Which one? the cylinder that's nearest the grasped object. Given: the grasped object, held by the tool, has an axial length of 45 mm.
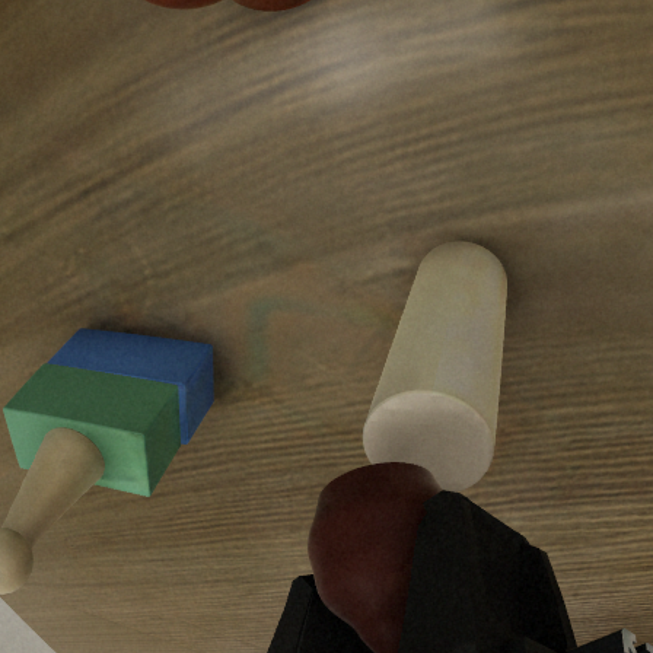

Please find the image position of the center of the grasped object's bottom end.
(377, 494)
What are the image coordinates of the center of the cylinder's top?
(427, 448)
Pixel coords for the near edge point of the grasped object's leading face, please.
(390, 460)
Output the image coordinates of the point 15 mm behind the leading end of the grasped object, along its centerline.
(390, 559)
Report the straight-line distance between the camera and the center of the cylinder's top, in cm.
14.7 cm
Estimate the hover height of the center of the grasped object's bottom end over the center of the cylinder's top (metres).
0.014 m
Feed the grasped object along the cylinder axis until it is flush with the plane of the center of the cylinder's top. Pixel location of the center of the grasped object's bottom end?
(388, 453)
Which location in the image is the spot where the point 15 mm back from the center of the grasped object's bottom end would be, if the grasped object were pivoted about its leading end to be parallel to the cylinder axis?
(362, 546)
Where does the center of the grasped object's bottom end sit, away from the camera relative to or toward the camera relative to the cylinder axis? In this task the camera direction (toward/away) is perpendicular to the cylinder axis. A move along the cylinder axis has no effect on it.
Away
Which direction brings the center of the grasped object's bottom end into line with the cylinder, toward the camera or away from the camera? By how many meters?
Toward, 0.004 m
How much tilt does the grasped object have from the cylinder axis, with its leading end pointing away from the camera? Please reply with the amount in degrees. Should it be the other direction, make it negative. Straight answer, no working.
-15
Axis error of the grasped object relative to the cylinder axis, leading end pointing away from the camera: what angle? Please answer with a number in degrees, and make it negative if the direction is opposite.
-15
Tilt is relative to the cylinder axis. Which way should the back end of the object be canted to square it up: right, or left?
It should be canted left.
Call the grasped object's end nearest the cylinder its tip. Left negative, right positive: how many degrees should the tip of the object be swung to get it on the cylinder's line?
23°
